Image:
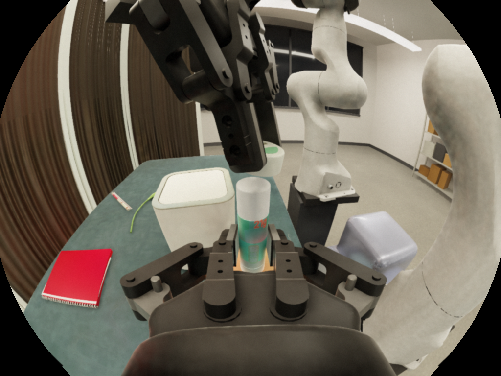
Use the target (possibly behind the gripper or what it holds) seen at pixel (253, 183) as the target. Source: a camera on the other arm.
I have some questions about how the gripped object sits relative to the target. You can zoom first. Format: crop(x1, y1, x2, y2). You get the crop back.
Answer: crop(200, 130, 300, 230)
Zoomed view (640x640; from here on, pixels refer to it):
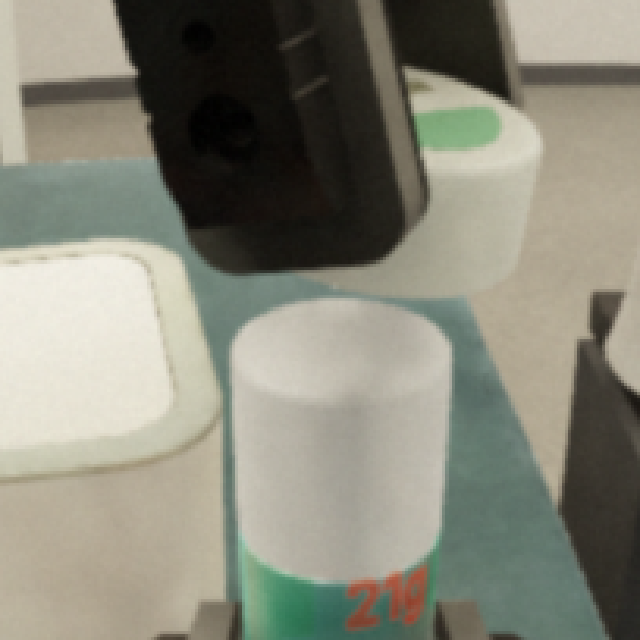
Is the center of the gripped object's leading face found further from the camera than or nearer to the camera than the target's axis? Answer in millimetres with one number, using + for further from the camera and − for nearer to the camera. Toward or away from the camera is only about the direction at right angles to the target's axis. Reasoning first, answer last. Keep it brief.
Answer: Lower end at [372, 226], target at [341, 341]
Gap along the axis ≈ 12.5 mm
Pushed straight on, it lands at [371, 330]
Its miss has a component of 10.9 px further from the camera
Scale that way ≈ 4.07 px/mm
Offset = 10.9 / 4.07 = 2.7 mm
Answer: 2.7
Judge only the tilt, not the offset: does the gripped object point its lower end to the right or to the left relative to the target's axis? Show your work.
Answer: Lower end at [372, 226]
10 mm back along its center line: [388, 140]
If it were straight, that would be at [373, 137]
The difference has a component of 15.1 px to the right
At about 9.64 px/mm, that's 15.1 / 9.64 = 1.6 mm
Its tail end leans asin(1.6 / 10) = 9° that way, so its lower end points to the left
Answer: Left
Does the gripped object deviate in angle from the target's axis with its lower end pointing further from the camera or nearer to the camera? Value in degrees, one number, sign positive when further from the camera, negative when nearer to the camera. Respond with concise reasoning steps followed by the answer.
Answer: Lower end at [372, 226]
10 mm back along its center line: [388, 140]
If it were straight, that would be at [373, 137]
The difference has a component of 1.7 px nearer to the camera
At about 2.81 px/mm, that's 1.7 / 2.81 = 0.6 mm
Its tail end leans asin(0.6 / 10) = 3° that way, so its lower end points further from the camera
Answer: 3
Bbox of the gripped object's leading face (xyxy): [225, 167, 515, 300]
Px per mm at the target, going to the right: 9.1
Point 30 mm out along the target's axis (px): [341, 73]
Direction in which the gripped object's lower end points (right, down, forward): [-0.15, 0.83, 0.53]
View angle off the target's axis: 63°
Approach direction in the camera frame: [0.01, 0.88, 0.48]
